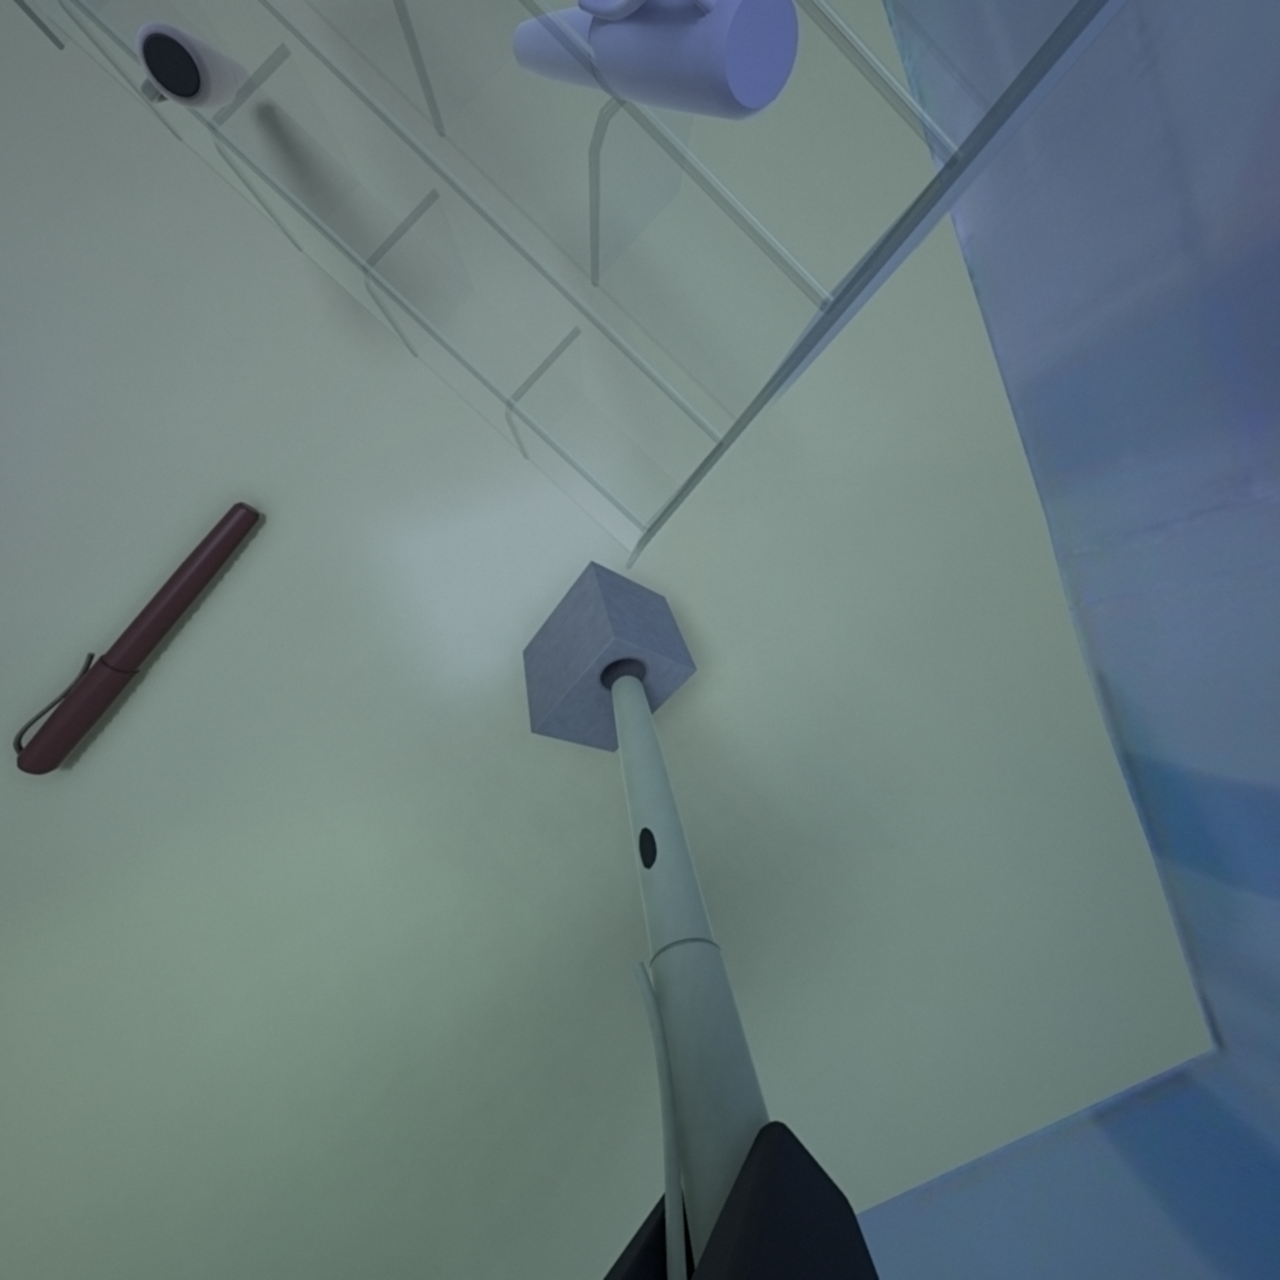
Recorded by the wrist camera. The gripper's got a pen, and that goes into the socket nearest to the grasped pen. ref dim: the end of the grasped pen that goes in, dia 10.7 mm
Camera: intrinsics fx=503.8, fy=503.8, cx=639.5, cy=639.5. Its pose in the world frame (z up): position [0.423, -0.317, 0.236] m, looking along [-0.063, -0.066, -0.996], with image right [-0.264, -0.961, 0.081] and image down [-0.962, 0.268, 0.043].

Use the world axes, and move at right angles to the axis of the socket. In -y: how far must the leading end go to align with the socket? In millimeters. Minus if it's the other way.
-0.1
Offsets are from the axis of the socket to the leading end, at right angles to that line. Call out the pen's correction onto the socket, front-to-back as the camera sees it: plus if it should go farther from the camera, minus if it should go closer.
-2.1 mm
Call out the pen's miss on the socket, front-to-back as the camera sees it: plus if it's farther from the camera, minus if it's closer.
+2.1 mm
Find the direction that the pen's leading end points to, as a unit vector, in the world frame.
[0.48, -0.05, -0.88]
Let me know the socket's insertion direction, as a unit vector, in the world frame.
[0.67, 0.00, -0.75]
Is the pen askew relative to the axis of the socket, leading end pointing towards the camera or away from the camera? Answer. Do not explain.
away
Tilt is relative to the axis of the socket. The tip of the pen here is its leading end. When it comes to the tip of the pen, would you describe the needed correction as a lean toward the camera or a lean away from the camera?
Toward
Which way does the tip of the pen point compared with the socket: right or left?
Right
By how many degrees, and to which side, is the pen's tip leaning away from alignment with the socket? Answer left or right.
3 degrees, right
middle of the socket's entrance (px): (623, 675)
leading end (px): (626, 685)
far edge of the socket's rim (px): (627, 689)
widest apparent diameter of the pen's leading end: 29 px
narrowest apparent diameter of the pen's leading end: 23 px
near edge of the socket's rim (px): (618, 659)
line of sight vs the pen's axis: 37°
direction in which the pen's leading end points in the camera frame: [-0.15, -0.51, 0.85]
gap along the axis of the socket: 2.7 mm
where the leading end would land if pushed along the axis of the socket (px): (624, 679)
